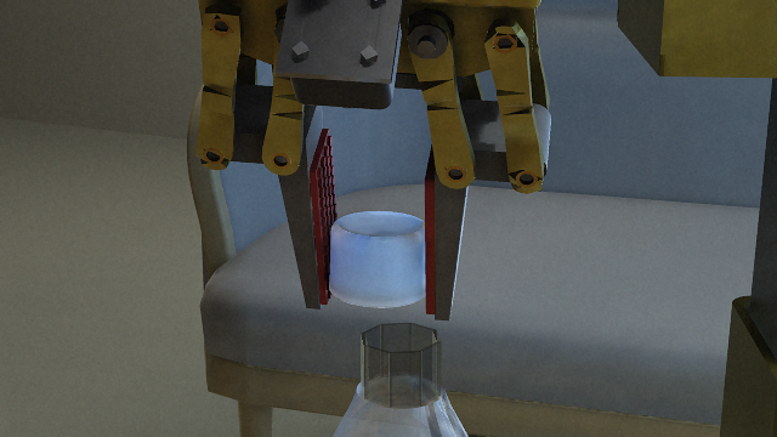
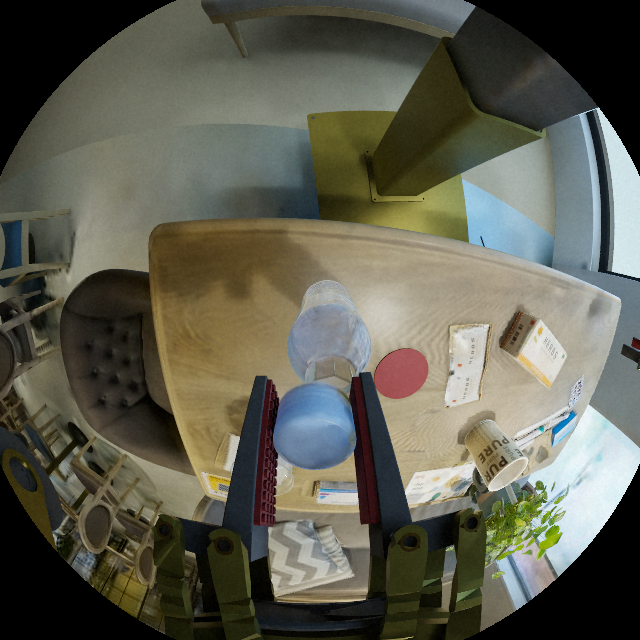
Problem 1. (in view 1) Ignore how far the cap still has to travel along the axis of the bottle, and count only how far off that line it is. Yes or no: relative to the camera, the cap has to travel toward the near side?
Yes
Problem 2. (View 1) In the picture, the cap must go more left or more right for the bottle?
More right
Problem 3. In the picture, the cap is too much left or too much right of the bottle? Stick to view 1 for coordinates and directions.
Too much left
